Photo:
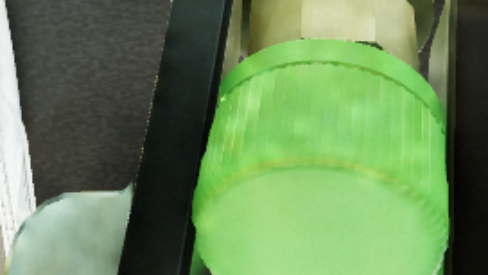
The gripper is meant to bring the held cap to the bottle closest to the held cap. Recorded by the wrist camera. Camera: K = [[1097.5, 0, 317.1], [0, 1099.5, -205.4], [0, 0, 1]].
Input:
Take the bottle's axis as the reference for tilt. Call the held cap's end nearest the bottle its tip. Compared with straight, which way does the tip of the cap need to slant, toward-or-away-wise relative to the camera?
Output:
Toward the camera
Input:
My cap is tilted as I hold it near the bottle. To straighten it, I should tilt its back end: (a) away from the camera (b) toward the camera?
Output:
a
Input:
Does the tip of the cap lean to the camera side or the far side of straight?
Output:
It leans to the far side, by 2°.
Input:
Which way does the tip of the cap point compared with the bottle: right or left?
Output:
Right
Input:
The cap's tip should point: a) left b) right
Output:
a
